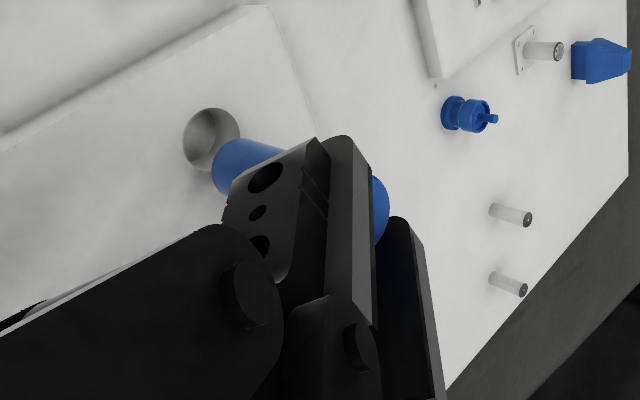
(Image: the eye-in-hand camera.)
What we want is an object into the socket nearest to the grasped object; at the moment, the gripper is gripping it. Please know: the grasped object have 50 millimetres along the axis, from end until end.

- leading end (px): [240, 168]
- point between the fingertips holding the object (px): [337, 232]
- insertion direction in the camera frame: [-0.63, -0.24, 0.74]
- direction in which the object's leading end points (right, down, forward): [-0.54, -0.22, 0.81]
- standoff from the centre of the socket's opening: 9.8 mm
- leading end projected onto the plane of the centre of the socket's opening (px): [221, 161]
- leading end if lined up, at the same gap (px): [231, 146]
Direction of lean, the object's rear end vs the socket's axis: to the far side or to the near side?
near side
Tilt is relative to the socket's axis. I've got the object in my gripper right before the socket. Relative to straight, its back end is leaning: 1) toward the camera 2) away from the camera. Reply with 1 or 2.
1
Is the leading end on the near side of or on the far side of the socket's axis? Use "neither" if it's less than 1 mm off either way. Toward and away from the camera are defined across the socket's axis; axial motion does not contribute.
far side
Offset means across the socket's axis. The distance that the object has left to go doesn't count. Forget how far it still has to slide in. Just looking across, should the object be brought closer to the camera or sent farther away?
closer
